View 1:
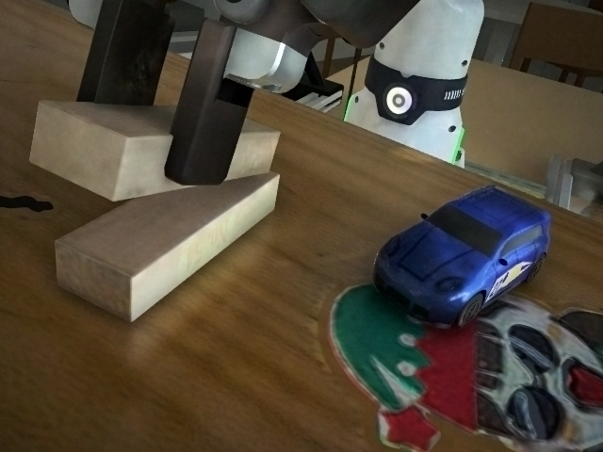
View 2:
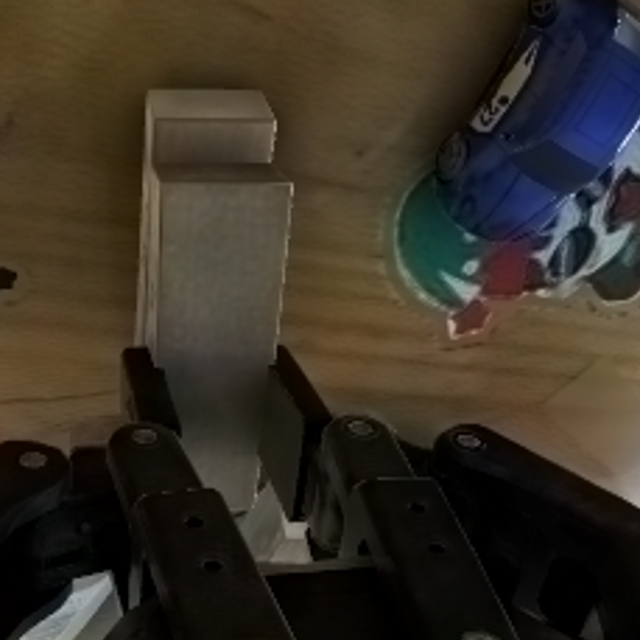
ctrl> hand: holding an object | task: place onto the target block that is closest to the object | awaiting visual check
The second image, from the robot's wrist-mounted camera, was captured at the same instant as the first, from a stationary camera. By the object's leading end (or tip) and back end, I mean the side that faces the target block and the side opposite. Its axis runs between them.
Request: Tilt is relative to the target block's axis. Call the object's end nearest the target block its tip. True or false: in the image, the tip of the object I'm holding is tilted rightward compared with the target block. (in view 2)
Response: False
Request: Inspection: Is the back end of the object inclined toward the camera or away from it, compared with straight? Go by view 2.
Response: The back end is inclined 14.2° toward the camera.
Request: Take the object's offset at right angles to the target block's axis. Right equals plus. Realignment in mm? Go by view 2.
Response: 2.4 mm
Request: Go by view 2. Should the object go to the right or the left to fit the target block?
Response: It should go to the right.
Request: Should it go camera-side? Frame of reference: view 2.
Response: Yes.
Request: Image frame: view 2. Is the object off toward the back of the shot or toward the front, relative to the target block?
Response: Toward the back
